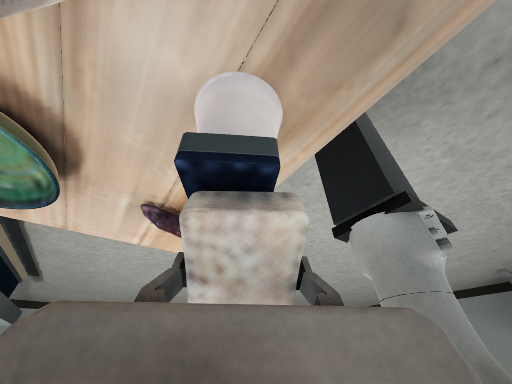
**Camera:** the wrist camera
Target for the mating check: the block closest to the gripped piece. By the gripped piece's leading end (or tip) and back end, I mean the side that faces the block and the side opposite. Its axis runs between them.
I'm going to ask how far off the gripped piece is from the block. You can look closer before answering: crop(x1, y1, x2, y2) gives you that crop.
crop(100, 90, 360, 350)
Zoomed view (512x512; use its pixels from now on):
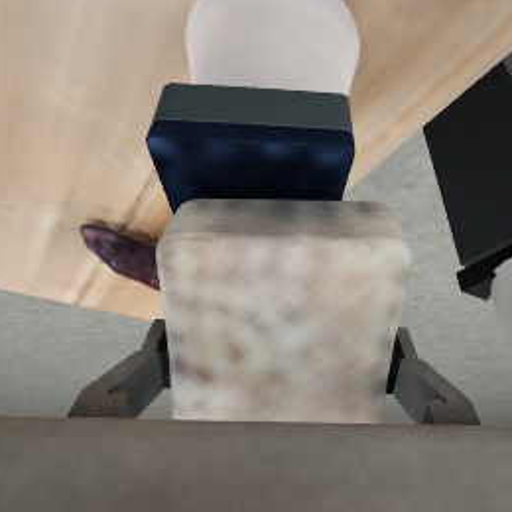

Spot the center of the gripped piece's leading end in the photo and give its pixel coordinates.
(280, 333)

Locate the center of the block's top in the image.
(259, 254)

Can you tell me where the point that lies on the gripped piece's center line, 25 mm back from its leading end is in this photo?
(279, 387)

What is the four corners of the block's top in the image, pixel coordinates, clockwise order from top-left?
(142, 137), (358, 145), (320, 315), (203, 314)

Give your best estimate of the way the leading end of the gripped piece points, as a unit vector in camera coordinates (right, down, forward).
[-0.04, -0.43, 0.90]

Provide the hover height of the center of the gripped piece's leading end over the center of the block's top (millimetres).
29.5 mm

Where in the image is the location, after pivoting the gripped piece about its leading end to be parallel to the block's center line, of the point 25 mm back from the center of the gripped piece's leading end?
(278, 403)

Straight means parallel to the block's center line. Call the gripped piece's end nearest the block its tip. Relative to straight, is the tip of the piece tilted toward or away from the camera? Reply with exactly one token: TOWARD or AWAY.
AWAY

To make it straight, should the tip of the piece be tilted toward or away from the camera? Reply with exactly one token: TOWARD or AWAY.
TOWARD

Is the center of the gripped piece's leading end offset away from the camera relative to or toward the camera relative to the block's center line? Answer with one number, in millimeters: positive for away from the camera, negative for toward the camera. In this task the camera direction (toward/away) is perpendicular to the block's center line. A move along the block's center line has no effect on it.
+9.8

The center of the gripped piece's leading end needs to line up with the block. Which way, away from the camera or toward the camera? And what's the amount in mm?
toward, 9.8 mm

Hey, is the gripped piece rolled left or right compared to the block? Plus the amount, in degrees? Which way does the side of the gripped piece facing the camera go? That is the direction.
0 degrees

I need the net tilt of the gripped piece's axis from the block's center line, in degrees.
27 degrees
